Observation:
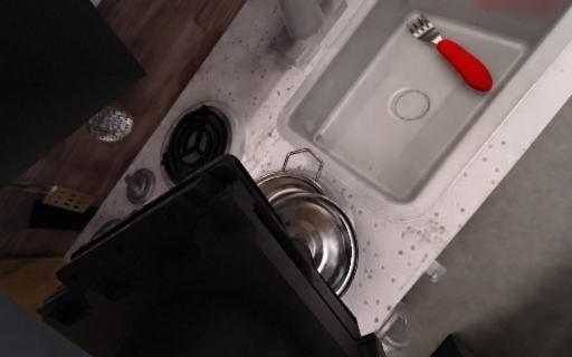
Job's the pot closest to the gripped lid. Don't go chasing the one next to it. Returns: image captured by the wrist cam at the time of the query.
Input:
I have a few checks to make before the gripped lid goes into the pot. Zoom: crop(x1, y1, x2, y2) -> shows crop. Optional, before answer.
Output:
crop(240, 87, 510, 357)
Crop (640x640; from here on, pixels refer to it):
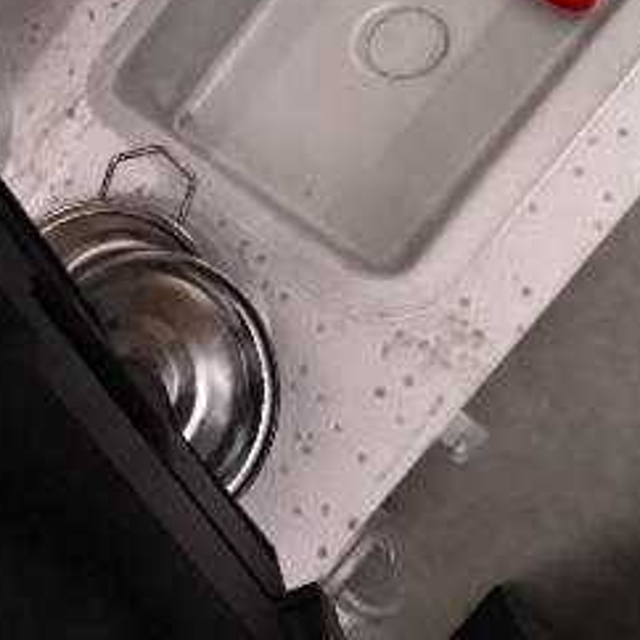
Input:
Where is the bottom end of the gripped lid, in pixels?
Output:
[138, 383]
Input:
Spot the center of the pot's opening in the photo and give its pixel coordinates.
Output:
[88, 333]
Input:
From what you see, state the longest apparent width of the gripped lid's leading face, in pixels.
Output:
289 px
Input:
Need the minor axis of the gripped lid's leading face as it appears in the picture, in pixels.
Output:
261 px
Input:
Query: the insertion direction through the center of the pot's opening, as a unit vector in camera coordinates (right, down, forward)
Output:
[0.41, 0.24, 0.88]
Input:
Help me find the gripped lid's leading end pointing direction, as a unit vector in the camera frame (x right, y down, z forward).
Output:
[0.39, 0.25, 0.88]
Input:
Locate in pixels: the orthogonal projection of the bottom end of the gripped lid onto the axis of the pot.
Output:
[84, 333]
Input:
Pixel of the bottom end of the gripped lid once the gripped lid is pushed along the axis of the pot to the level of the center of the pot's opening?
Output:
[141, 383]
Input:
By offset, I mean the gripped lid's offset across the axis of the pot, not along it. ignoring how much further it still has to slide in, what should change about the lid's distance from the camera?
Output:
make it farther
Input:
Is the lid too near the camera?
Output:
Yes
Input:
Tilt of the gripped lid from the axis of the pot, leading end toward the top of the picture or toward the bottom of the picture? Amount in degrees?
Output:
Down, 1°
